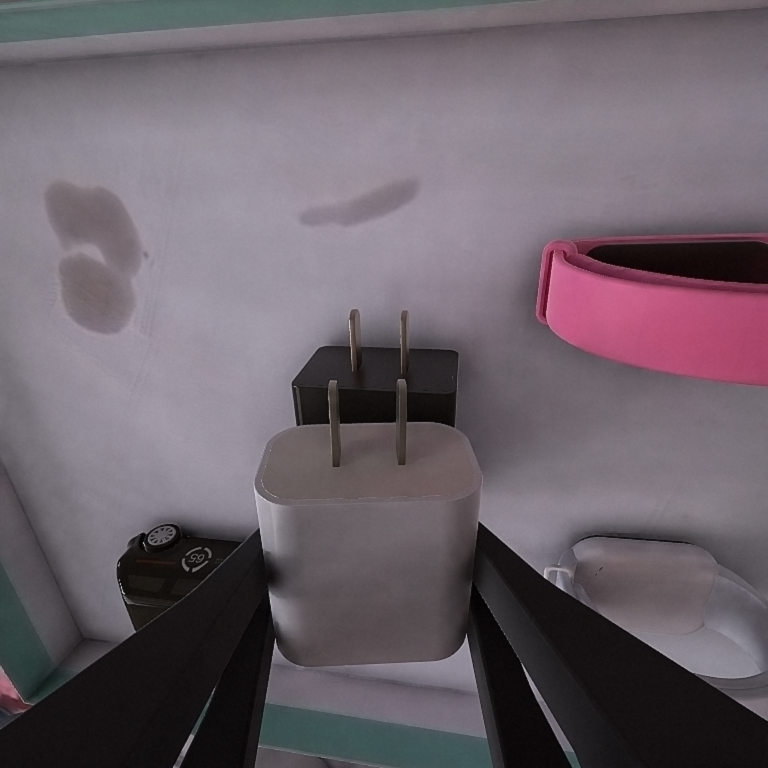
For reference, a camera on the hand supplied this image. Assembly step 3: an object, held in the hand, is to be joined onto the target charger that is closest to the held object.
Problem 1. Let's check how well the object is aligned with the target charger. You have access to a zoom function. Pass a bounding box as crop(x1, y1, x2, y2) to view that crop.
crop(170, 340, 520, 690)
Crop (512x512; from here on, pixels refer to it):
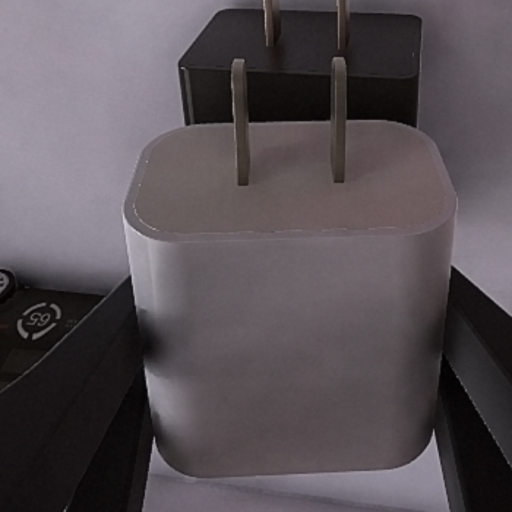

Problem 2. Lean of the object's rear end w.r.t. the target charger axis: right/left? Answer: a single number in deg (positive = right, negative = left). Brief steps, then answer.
Leading end at (290, 230)
20 mm back along its center line: (293, 320)
If it were straight, that would be at (263, 321)
The difference has a component of 28.6 px right
At about 7.08 px/mm, that's 28.6 / 7.08 = 4.0 mm
Its rear end leans asin(4.0 / 20) = 12° that way, so its leading end points left
=> 12

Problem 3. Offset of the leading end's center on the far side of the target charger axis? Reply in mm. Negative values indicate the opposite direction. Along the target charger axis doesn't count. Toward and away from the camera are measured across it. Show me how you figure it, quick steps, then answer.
Leading end at (290, 230), target charger at (297, 203)
Gap along the axis ≈ 7.6 mm
Pushed straight on, it lands at (299, 203)
Its miss has a component of 1.4 px toward the camera
Scale that way ≈ 4.48 px/mm
Offset = 1.4 / 4.48 = 0.3 mm
=> -0.3

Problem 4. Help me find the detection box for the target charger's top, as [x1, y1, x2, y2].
[177, 66, 416, 324]

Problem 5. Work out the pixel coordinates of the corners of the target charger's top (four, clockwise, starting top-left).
(177, 66), (416, 81), (402, 324), (203, 300)

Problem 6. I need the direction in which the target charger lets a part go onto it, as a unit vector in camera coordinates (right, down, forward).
[0.17, -0.43, 0.89]

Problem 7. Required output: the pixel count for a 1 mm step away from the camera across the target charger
4.5

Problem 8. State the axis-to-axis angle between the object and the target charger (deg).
12

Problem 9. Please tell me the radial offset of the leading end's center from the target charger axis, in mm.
0.4
